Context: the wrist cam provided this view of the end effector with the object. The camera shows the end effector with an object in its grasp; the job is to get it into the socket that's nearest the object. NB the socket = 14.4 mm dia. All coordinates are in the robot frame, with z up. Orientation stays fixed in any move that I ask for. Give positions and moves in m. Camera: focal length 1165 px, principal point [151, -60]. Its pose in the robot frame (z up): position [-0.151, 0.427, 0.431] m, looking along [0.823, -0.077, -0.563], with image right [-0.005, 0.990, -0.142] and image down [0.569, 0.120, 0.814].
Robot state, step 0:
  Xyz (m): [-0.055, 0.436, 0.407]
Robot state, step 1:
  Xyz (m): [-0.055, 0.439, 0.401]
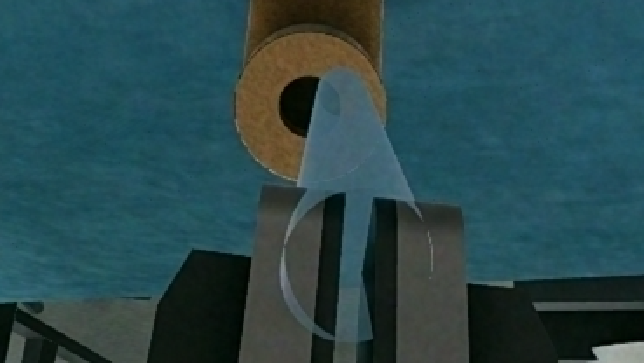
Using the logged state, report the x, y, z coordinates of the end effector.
[-0.055, 0.439, 0.401]
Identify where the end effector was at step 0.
[-0.055, 0.436, 0.407]
